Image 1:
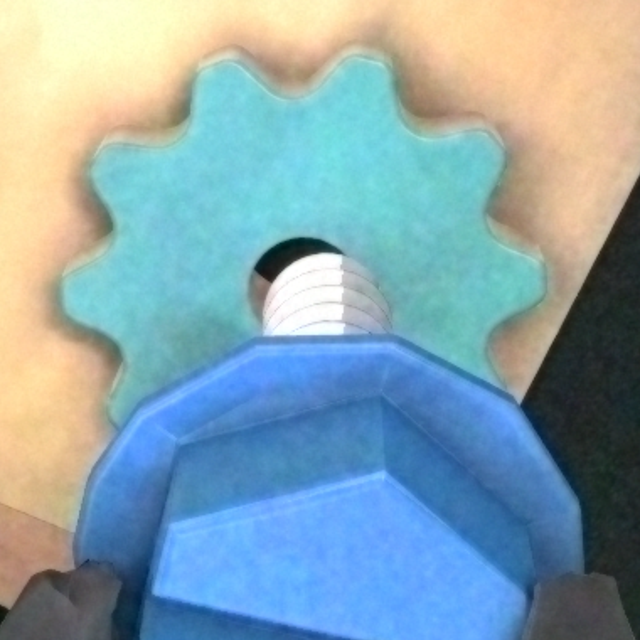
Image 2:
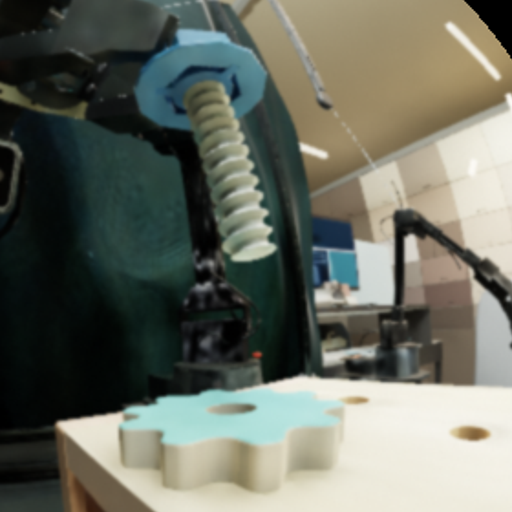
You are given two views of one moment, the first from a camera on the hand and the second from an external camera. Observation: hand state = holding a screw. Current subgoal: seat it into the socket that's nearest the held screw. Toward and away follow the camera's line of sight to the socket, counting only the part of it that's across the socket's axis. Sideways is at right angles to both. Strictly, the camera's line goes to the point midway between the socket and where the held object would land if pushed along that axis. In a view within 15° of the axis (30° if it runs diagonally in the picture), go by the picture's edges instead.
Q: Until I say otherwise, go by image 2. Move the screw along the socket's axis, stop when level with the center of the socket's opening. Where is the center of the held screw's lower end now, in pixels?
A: (265, 412)
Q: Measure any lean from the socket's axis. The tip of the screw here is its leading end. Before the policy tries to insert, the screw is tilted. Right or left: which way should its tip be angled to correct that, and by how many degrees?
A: Left, 4 degrees
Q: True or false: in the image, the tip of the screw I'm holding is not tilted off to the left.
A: True
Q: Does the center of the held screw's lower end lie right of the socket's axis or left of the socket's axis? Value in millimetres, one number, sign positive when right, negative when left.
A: 8
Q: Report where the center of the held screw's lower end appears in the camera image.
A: (254, 256)
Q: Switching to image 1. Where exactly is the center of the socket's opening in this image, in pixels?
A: (304, 290)
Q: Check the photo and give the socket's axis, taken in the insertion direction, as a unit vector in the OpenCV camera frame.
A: [0.03, -0.31, 0.95]
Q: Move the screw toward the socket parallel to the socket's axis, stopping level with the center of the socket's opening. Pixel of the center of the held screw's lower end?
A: (324, 210)
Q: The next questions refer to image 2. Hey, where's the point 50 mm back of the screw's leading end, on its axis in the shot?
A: (200, 80)
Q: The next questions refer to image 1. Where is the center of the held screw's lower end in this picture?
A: (324, 303)
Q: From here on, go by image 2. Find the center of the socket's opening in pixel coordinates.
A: (231, 408)
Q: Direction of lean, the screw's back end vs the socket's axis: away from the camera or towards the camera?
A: Away
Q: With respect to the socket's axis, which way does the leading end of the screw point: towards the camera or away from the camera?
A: Towards
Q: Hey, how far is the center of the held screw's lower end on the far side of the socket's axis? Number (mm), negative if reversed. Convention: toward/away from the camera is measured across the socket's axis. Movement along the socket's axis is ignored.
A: -5
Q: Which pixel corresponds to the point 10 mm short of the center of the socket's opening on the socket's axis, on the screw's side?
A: (229, 365)
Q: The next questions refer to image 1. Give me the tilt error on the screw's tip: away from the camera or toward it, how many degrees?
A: Toward the camera, 4°
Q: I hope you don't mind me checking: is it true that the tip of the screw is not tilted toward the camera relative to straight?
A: No
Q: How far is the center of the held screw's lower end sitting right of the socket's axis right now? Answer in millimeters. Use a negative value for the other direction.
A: 2
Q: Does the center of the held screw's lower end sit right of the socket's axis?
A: Yes
